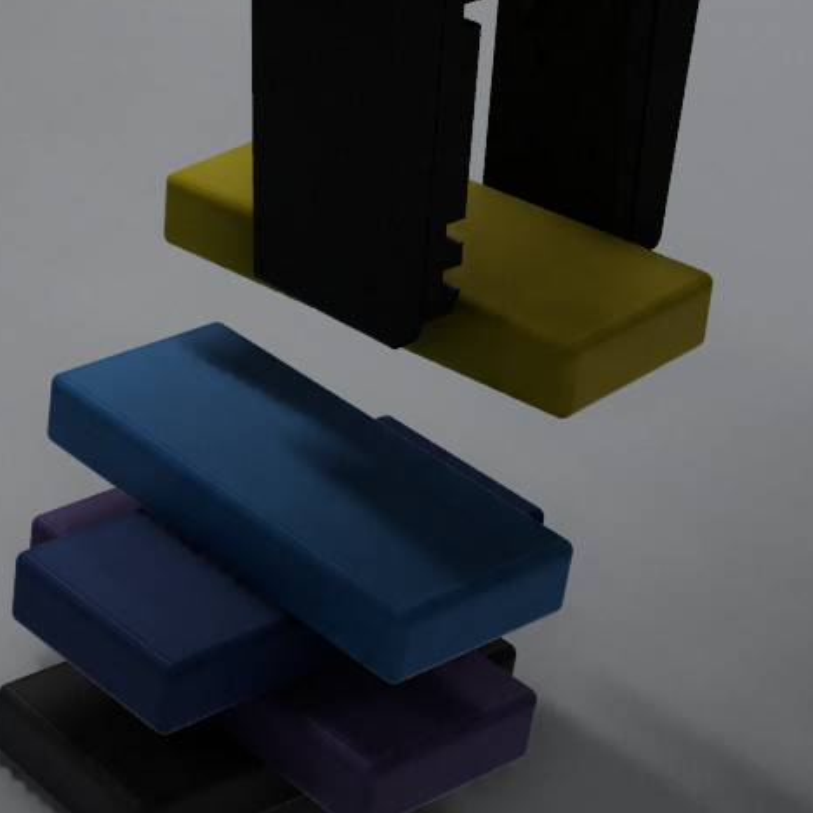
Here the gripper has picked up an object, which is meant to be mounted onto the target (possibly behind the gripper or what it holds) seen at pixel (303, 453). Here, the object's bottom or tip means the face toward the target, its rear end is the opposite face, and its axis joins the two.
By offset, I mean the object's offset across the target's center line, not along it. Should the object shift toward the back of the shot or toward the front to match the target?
Toward the front
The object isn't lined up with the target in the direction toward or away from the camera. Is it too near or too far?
Too far
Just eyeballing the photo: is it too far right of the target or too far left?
It's too far right.
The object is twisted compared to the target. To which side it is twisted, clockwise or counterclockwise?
Counterclockwise
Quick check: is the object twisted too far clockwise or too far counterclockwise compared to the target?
counterclockwise
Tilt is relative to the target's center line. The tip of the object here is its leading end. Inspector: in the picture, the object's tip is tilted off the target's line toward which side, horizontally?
Right
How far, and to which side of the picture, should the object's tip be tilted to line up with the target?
3° to the left
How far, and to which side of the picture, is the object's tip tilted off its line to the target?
3° to the right
